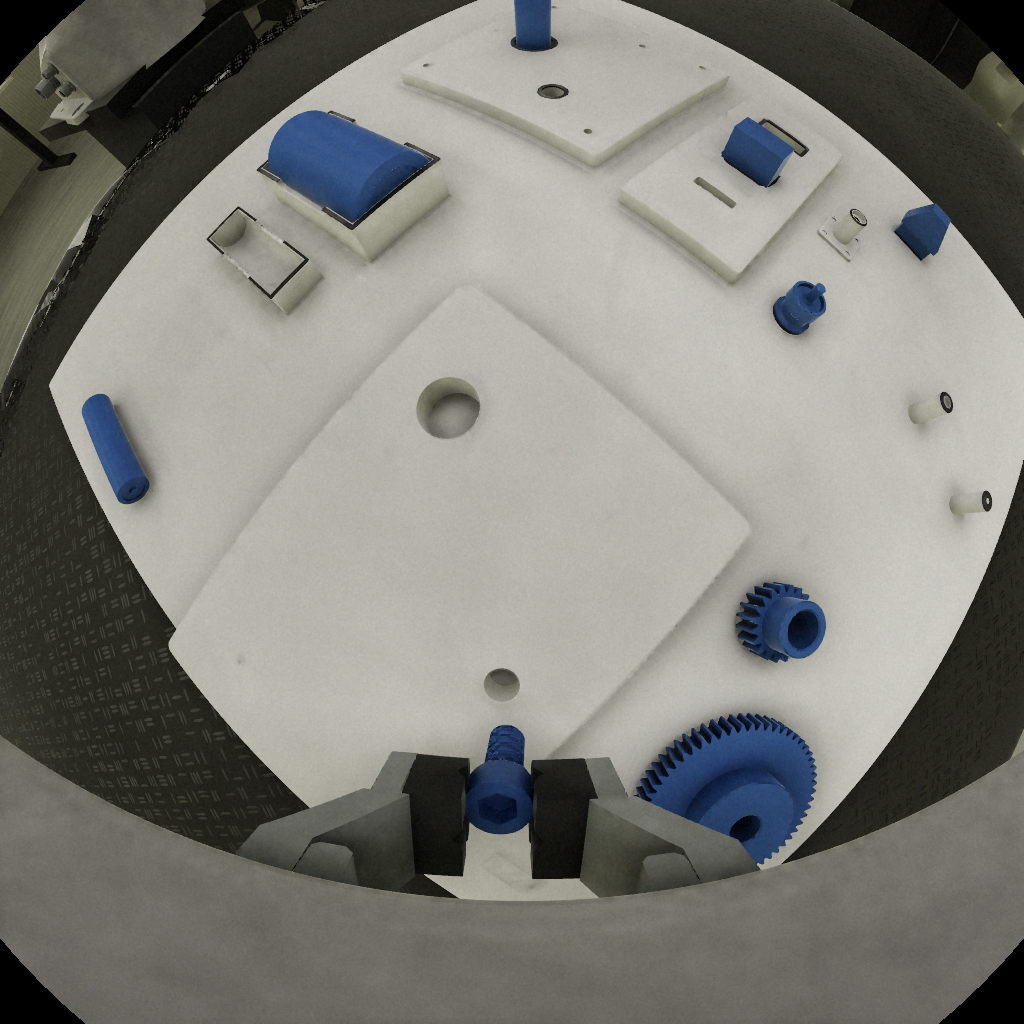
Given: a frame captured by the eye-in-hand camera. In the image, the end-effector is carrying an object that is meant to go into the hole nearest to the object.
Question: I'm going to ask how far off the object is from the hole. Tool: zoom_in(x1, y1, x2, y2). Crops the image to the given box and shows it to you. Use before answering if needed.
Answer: zoom_in(400, 640, 640, 880)
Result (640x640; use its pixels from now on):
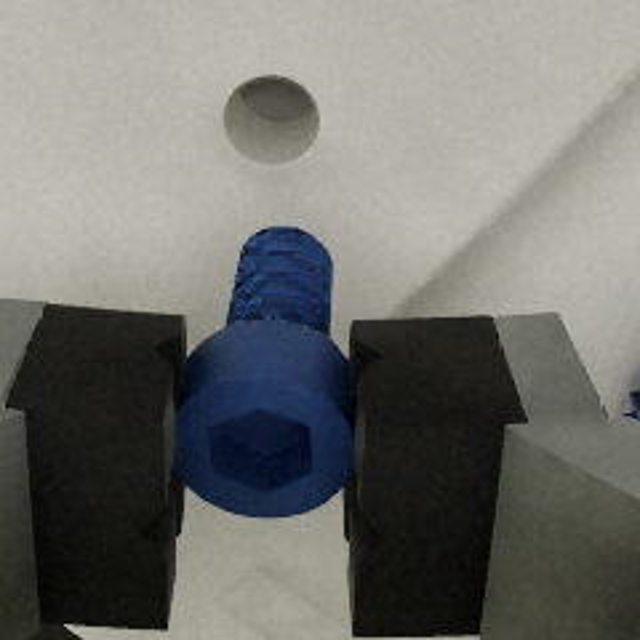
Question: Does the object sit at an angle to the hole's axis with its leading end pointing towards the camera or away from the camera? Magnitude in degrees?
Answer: towards, 3 degrees
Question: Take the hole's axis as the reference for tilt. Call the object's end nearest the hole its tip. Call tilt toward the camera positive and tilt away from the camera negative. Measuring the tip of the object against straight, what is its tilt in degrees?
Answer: +3°
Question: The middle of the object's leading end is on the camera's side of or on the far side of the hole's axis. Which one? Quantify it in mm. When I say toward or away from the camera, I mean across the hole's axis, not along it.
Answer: far side, 8.5 mm
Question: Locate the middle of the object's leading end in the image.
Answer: [286, 264]
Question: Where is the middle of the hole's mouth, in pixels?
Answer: [271, 120]
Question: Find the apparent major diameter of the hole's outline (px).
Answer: 94 px
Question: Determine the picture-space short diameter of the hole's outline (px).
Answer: 87 px
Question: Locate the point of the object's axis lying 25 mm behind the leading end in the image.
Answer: [264, 426]
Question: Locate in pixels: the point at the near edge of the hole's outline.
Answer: [279, 77]
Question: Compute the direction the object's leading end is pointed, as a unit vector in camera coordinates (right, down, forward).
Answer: [0.05, 0.01, 1.00]
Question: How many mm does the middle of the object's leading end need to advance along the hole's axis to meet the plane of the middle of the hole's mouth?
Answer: 14.1 mm
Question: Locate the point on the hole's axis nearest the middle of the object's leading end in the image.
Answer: [260, 170]
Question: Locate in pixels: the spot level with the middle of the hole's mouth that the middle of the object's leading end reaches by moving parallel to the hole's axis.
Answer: [294, 206]
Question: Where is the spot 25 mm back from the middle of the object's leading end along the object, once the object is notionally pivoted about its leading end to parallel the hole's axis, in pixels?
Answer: [265, 410]
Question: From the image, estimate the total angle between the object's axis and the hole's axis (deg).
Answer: 3 degrees
